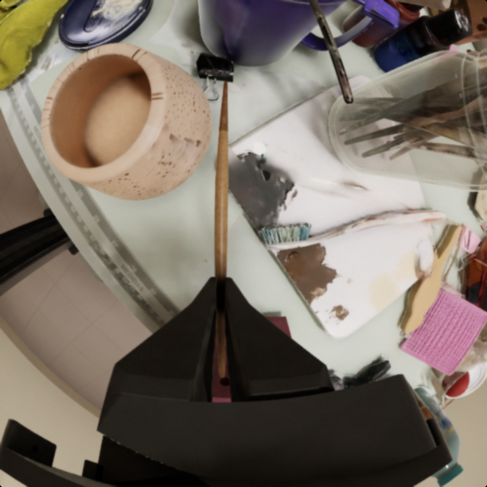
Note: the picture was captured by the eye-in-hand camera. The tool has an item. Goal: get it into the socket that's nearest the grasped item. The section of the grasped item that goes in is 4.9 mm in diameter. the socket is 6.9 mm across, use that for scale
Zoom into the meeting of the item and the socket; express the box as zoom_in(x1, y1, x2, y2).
zoom_in(160, 320, 260, 420)
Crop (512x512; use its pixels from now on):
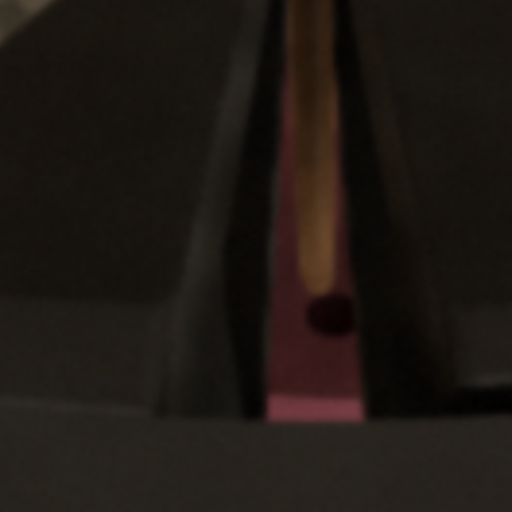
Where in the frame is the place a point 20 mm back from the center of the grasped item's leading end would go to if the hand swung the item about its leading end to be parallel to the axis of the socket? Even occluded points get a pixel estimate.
(313, 171)
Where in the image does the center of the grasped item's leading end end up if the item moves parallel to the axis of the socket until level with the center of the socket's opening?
(319, 314)
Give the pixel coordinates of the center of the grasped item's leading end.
(318, 288)
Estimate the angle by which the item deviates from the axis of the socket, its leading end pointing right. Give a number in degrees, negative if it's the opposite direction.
-0.5
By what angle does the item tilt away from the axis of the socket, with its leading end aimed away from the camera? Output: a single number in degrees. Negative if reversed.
-10.0
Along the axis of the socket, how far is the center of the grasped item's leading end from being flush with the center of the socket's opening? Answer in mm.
5.1 mm
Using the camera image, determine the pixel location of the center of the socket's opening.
(334, 315)
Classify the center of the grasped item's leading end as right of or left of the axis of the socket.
Left
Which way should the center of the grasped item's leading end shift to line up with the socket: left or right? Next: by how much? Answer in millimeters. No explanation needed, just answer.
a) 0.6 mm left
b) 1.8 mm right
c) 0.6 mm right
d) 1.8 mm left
b
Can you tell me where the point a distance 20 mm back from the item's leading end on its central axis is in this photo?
(314, 151)
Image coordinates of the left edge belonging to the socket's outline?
(304, 315)
